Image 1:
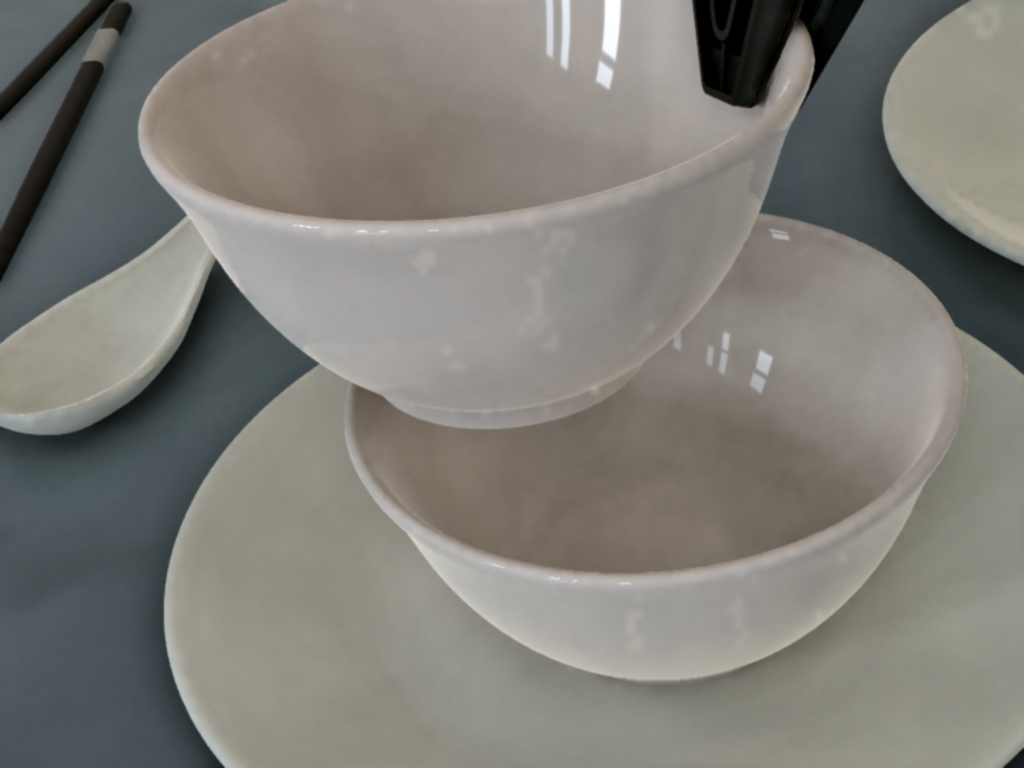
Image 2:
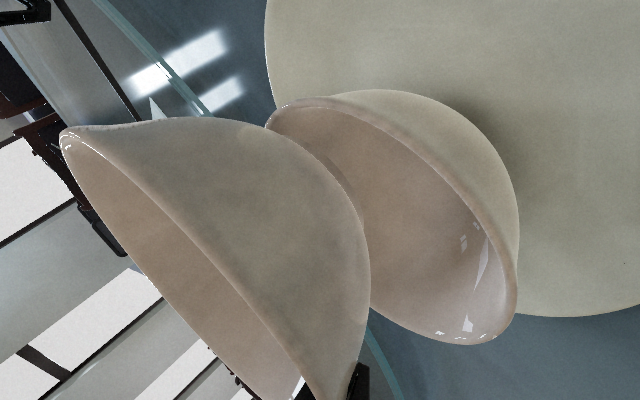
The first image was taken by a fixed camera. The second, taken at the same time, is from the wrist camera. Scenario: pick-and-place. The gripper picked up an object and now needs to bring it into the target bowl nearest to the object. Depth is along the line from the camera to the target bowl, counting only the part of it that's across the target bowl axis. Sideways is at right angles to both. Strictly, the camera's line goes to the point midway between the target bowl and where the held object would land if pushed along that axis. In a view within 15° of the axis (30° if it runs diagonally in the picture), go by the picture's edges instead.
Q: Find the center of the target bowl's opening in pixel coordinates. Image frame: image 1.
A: [649, 370]

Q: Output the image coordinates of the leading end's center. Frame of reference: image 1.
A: [510, 352]

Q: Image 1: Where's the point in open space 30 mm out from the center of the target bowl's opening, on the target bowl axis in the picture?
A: [634, 230]

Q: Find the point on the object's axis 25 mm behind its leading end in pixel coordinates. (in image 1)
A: [493, 229]

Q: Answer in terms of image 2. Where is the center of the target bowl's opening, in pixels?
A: [362, 234]

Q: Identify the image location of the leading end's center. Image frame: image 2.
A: [308, 194]

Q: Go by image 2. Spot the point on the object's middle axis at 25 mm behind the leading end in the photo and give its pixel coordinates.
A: [260, 236]

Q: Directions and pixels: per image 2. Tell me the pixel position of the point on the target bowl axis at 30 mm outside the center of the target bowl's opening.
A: [308, 290]

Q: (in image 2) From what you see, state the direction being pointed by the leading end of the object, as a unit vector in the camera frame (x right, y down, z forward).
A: [0.64, -0.57, 0.51]

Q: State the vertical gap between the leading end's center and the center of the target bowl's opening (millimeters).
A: 5.4

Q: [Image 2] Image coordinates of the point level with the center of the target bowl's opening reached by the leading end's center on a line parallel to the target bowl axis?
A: [318, 186]

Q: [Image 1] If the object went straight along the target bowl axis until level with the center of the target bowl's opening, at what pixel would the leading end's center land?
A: [513, 375]

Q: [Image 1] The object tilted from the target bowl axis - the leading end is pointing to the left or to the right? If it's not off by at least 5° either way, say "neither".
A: neither

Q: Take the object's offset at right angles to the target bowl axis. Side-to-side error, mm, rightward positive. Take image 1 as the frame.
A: -24.5 mm

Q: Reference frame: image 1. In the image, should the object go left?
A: No

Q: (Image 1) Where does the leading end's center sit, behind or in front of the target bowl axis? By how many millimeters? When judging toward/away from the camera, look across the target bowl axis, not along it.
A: 3.7 mm behind

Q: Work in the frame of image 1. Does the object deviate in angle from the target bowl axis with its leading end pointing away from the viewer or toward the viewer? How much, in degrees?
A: 4.8° toward

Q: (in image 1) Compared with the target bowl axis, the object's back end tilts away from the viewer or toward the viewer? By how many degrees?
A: 4.8° away

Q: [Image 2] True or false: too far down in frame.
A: False

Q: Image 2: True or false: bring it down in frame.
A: True
